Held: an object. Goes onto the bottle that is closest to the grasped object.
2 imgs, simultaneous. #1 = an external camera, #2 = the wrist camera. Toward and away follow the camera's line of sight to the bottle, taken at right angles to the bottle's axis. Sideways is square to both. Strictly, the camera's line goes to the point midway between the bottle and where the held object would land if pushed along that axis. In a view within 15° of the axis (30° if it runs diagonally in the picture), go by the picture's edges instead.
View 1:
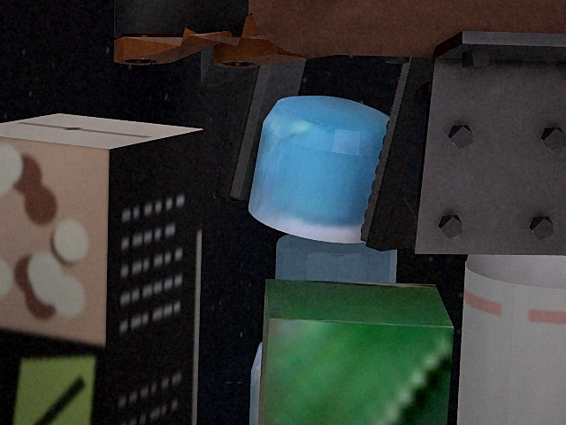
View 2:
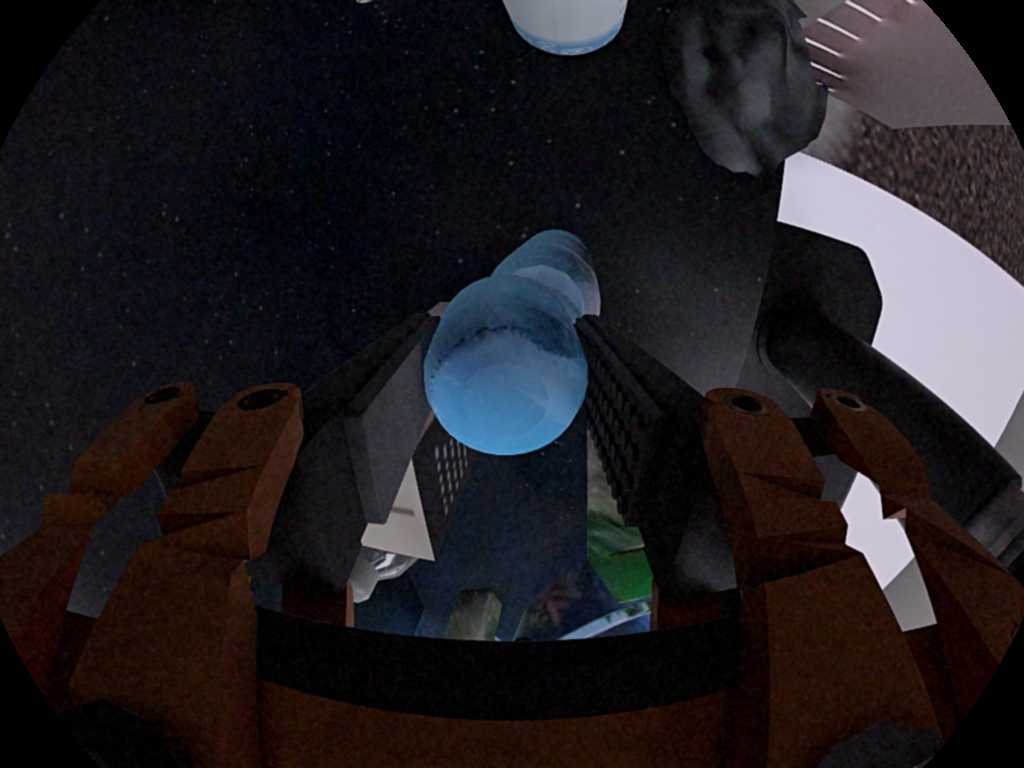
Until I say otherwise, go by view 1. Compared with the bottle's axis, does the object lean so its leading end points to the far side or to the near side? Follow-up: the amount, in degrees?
Far side, 7°

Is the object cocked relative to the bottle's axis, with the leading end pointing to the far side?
Yes

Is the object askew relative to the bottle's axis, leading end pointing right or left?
Left

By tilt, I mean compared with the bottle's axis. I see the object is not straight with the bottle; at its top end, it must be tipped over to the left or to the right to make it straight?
It must be tipped to the left.

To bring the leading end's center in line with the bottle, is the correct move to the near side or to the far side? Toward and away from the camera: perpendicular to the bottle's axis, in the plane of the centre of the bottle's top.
Near side

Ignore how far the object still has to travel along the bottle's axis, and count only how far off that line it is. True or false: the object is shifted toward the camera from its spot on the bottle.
False
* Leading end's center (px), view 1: (317, 218)
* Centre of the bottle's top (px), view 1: (337, 242)
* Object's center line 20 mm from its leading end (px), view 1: (330, 149)
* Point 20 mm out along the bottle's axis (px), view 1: (340, 170)
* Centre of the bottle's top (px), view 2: (530, 335)
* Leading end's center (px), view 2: (506, 341)
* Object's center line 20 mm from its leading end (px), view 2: (505, 374)
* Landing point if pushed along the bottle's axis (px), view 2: (509, 334)
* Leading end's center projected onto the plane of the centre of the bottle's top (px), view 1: (316, 239)
